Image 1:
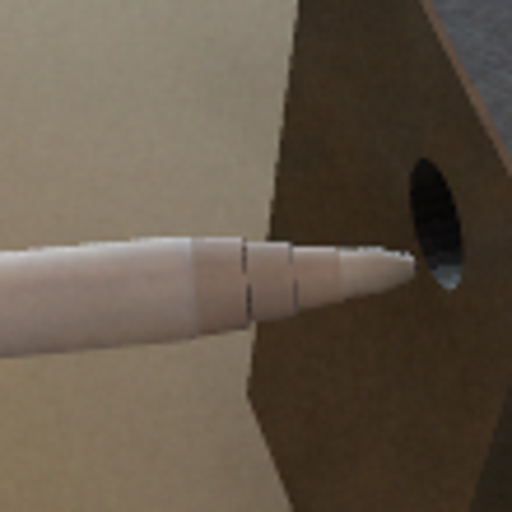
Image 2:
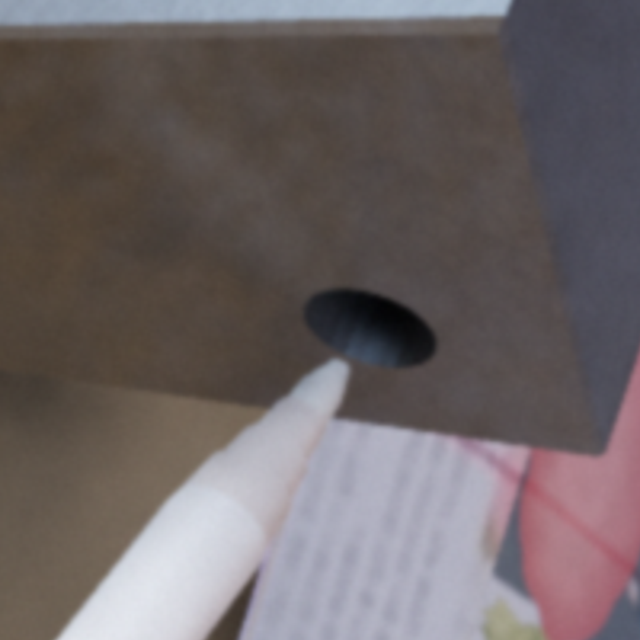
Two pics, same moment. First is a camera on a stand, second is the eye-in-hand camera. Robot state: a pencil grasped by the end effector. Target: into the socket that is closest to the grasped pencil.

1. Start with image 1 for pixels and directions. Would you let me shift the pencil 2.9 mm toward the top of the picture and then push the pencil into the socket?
Not yet. Tilt the pencil's back end 8° toward the bottom of the picture and 14° nearer to the camera, pivoting on its leading end. Then make that move, and guide it straight in.
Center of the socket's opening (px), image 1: (436, 223)
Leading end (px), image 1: (418, 267)
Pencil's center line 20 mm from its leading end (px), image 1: (156, 291)
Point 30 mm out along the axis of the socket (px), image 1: (54, 313)
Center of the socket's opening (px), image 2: (369, 329)
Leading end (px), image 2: (342, 364)
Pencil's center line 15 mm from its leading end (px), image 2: (236, 503)
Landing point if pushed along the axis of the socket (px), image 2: (350, 342)
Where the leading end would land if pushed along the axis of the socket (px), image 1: (442, 261)
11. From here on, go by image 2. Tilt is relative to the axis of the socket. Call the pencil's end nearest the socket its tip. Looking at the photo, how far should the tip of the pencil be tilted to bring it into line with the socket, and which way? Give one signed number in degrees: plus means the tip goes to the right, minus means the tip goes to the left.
-13°
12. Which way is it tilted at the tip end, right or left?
right
